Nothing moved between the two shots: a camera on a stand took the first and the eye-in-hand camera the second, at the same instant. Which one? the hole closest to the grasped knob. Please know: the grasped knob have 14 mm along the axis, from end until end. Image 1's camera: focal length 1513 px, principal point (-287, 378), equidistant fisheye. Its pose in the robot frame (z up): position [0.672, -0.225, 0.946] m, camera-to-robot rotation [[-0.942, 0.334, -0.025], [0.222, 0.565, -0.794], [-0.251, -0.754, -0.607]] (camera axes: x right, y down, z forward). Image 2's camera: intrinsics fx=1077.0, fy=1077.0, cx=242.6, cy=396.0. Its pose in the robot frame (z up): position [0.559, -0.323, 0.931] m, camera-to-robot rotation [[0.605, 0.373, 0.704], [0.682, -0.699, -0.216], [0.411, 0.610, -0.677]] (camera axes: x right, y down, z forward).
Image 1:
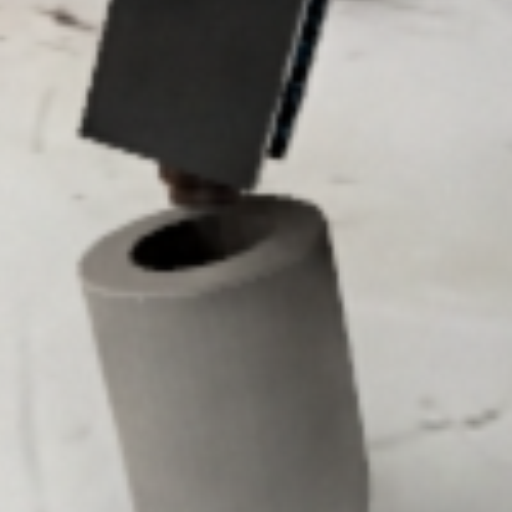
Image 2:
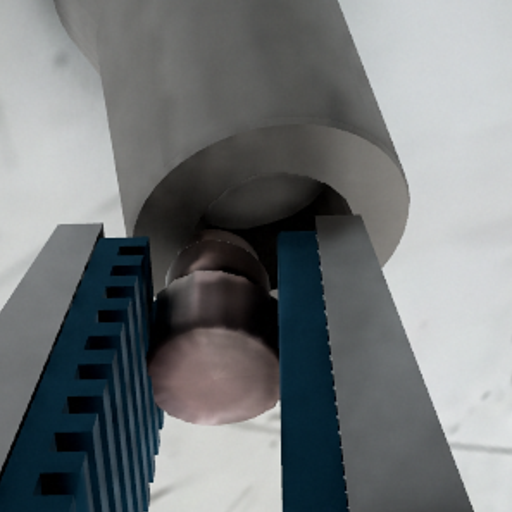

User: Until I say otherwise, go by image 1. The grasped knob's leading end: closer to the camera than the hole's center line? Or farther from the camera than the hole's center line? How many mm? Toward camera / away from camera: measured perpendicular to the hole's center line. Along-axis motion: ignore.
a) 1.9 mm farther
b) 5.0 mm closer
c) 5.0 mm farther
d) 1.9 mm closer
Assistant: c

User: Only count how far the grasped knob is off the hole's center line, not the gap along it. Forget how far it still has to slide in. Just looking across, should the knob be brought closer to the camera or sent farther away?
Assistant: closer
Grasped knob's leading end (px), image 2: (217, 262)
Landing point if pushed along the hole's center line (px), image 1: (209, 221)
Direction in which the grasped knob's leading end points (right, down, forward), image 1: [0.10, 0.96, 0.25]
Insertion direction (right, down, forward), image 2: [-0.18, -0.80, 0.57]
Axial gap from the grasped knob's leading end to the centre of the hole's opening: 2.0 mm
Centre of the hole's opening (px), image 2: (271, 236)

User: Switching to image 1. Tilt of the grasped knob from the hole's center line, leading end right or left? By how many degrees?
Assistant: Left, 11 degrees

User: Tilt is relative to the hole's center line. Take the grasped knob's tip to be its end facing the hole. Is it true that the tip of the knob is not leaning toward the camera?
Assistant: No

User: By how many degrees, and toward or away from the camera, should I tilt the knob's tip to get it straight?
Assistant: 8 degrees, away from the camera.
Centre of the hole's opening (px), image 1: (200, 240)
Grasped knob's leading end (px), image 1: (205, 202)
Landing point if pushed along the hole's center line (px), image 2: (213, 245)
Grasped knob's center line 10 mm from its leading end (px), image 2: (213, 343)

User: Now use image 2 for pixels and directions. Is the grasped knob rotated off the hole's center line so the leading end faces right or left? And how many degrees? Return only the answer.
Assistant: Right, 9 degrees

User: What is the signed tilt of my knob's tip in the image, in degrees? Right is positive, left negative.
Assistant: 9°

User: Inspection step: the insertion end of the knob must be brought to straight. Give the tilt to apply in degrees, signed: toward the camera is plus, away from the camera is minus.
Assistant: 10°

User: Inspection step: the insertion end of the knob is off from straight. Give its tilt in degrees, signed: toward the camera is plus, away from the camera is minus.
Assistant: -10°
